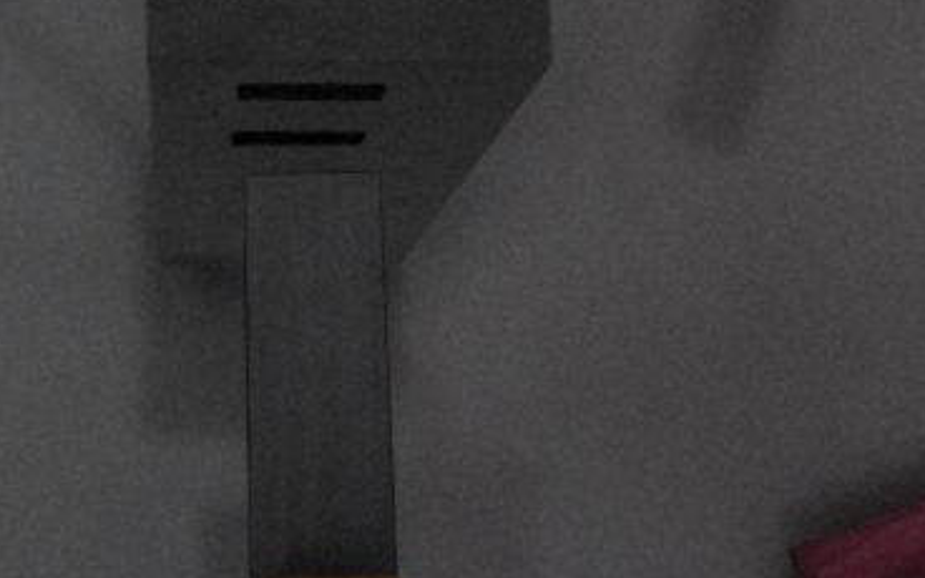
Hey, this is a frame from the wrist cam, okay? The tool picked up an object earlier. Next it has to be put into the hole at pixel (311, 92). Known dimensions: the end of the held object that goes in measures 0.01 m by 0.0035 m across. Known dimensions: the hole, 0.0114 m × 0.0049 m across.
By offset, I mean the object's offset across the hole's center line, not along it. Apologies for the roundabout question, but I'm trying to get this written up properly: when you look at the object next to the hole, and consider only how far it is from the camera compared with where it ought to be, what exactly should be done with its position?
Move it farther from the camera

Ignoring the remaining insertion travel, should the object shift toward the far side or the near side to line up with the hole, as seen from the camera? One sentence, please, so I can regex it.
It should shift toward the far side.

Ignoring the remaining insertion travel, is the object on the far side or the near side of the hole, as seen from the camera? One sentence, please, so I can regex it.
It is on the near side.
